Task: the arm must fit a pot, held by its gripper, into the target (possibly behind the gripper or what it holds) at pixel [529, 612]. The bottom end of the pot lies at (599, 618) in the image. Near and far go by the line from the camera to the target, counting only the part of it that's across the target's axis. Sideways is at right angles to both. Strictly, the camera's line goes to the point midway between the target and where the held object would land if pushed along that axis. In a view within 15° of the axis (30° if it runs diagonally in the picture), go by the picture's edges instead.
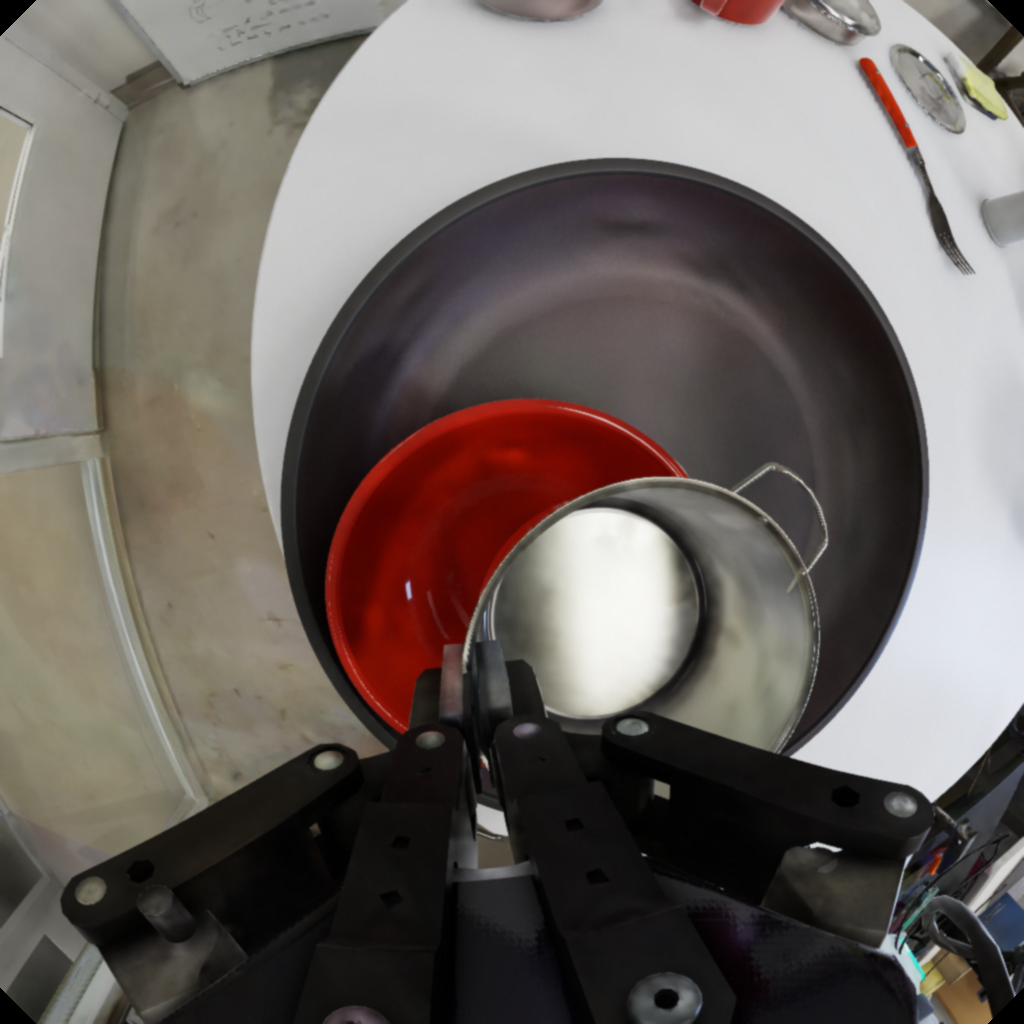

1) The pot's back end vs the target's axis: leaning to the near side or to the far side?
near side

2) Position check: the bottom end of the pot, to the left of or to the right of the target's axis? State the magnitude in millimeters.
right, 24.2 mm

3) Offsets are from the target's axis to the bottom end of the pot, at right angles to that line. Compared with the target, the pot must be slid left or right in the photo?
Left
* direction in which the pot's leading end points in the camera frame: [-0.04, 0.00, 1.00]
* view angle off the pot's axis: 18 deg
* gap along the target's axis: 11.7 mm
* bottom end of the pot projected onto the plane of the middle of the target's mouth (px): (593, 606)
